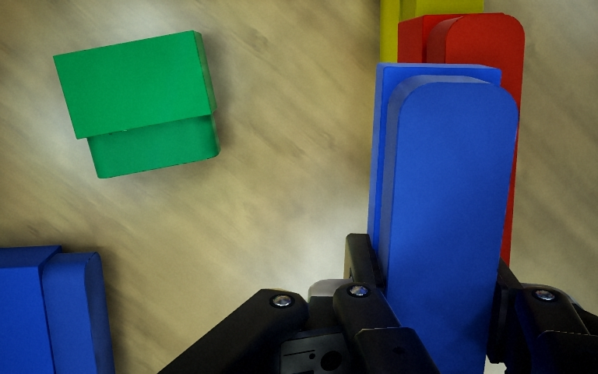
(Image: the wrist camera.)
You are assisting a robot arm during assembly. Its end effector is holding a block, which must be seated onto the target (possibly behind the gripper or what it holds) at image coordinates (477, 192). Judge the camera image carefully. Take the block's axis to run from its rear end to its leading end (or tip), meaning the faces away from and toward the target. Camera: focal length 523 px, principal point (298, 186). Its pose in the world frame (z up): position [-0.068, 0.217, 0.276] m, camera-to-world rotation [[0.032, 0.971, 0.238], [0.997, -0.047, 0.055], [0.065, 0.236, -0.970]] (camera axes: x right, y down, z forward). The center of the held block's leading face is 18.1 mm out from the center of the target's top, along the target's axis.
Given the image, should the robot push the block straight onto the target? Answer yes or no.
No. Swing the block's rear end 6° to the right and 3° toward the top of the picture, pivoting on its leading end. Turn it 3° anticlockwise, as seen from its rear end. Shift the block 28.2 mm to the right and 17.7 mm toward the top of the picture. Then slide it straight on.
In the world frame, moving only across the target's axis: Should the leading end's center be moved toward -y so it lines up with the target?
no
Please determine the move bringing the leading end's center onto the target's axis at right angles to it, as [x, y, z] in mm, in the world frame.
[-16.8, 28.8, 0.0]
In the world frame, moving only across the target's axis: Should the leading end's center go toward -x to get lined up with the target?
yes
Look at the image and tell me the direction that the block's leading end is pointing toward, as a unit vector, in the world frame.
[-0.05, 0.11, -0.99]
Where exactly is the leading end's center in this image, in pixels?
(412, 258)
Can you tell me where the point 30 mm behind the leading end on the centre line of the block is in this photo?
(430, 303)
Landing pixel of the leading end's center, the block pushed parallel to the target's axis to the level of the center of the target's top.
(398, 240)
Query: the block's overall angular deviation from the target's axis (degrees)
7°
